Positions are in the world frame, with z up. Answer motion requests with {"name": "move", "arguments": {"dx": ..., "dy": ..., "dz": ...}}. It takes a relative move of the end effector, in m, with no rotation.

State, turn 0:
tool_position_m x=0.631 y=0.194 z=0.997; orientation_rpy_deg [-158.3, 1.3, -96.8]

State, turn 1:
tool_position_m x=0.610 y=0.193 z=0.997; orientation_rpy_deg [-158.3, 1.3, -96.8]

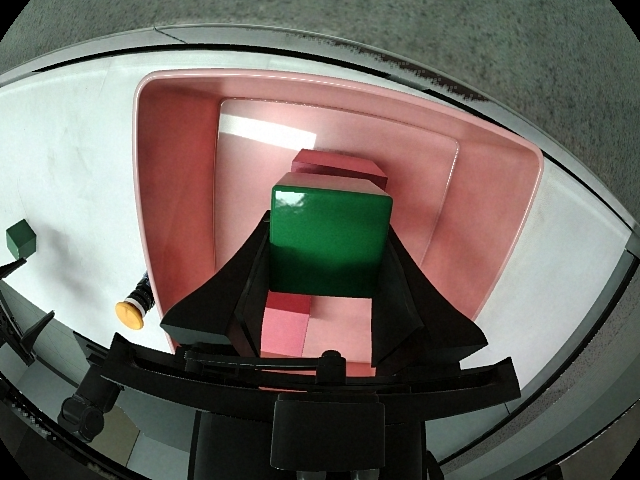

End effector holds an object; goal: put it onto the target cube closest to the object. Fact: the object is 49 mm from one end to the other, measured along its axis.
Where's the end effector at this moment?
x=0.610 y=0.193 z=0.997
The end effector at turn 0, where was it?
x=0.631 y=0.194 z=0.997
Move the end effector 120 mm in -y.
{"name": "move", "arguments": {"dx": 0.000, "dy": -0.120, "dz": 0.000}}
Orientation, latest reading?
[-158.3, 1.3, -96.8]
